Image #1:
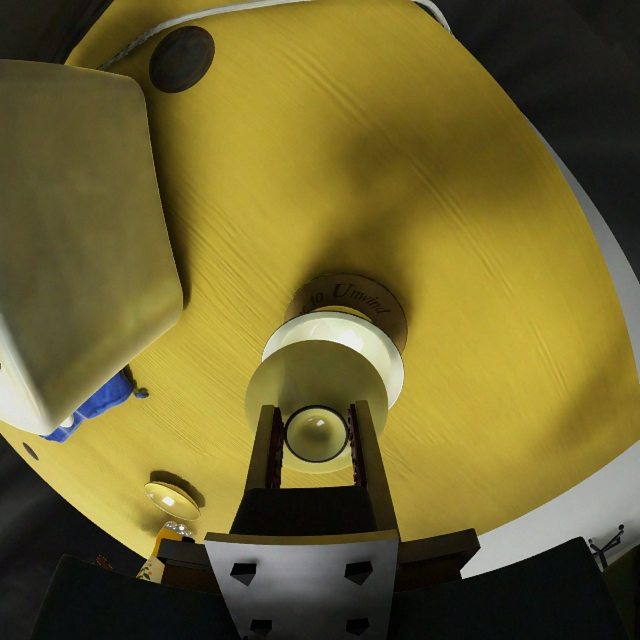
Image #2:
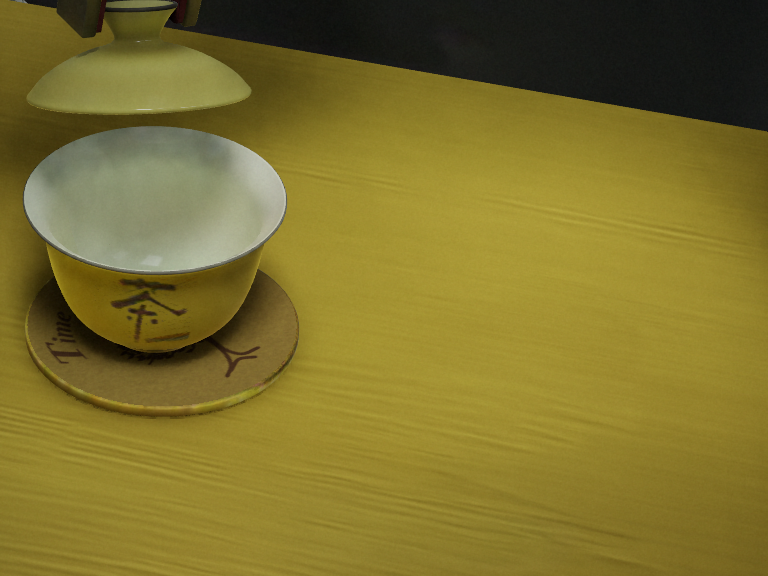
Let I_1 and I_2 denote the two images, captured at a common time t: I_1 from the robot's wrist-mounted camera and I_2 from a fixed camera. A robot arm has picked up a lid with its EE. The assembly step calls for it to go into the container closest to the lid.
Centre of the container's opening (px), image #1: x=331, y=377
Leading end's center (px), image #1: x=316, y=410
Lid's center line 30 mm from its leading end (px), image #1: x=316, y=434
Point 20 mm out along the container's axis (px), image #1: x=327, y=397
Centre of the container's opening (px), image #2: x=155, y=196
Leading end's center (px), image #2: x=139, y=97
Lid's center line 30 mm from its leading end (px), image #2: x=135, y=7
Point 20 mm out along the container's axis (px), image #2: x=156, y=147
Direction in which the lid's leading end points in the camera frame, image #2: [0.02, 0.97, 0.23]
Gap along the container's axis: 37.7 mm
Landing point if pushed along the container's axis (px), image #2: x=139, y=191
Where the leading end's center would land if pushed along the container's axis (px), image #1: x=325, y=370
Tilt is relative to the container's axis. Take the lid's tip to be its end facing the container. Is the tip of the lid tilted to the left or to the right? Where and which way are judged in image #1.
The tip is tilted to the left.
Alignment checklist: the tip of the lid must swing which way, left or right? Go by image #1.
right
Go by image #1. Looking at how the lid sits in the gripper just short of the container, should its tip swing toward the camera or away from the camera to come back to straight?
Its tip should swing 22.5° toward the camera.
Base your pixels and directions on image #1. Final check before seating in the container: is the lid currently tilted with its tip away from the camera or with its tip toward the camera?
It is tilted with its tip 22.5° away from the camera.
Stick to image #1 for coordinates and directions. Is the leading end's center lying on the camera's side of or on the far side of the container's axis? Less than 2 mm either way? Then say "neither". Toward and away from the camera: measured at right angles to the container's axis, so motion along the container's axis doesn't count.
Camera's side
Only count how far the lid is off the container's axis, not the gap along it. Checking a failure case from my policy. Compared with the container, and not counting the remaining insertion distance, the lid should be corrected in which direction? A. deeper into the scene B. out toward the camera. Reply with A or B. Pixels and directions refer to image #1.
A
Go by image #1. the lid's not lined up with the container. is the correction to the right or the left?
to the right
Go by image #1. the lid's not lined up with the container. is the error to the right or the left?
to the left
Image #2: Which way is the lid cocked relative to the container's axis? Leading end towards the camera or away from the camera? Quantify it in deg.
Towards, 22.9 deg
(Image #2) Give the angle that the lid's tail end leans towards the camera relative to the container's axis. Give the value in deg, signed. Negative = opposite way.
-22.9
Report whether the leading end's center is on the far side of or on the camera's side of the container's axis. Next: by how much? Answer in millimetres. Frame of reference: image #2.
Far side, 3.1 mm
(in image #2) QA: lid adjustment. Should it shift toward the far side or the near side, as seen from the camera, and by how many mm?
Near side, 3.1 mm
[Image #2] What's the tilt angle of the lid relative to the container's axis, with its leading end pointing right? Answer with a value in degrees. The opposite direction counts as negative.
2.7
